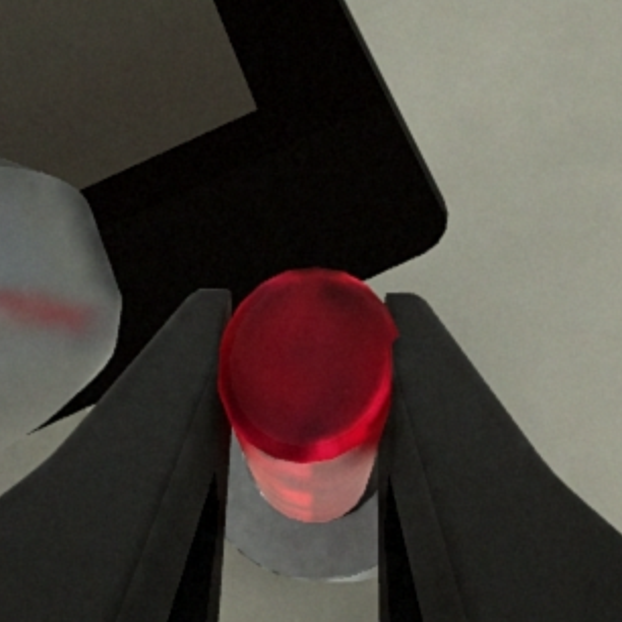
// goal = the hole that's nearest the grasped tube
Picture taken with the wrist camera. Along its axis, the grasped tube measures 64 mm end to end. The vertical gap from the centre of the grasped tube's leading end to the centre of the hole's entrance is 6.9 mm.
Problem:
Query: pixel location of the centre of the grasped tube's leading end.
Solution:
(311, 465)
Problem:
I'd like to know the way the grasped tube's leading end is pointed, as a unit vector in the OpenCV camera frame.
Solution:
[0.07, 0.41, 0.91]
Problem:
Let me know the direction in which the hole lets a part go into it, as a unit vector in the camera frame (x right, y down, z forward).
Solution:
[0.20, 0.37, 0.91]
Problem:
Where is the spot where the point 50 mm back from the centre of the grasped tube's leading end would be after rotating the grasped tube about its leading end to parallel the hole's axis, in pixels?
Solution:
(204, 415)
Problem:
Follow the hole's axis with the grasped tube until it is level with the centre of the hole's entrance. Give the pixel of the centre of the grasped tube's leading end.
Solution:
(320, 470)
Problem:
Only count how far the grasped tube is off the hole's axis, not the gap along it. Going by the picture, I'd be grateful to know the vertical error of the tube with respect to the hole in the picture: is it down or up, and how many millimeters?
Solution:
Down, 3.0 mm
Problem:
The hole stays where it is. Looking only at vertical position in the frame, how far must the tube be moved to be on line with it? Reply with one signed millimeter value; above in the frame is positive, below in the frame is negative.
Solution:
+3.0 mm
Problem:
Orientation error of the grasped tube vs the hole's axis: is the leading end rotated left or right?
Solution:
left
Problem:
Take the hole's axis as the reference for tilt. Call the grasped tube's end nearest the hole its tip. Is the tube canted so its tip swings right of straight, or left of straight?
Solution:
Left
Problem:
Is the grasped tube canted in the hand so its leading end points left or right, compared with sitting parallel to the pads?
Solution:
right
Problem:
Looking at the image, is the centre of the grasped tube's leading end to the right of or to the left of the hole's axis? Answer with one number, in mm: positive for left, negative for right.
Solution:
-0.7
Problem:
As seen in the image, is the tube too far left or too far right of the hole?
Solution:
Too far right
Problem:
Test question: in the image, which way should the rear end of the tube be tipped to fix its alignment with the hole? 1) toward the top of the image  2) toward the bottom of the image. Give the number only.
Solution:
2
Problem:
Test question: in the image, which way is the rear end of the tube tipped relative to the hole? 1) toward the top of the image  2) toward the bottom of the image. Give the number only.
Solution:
1
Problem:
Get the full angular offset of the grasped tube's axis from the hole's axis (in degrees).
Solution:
7.7 degrees
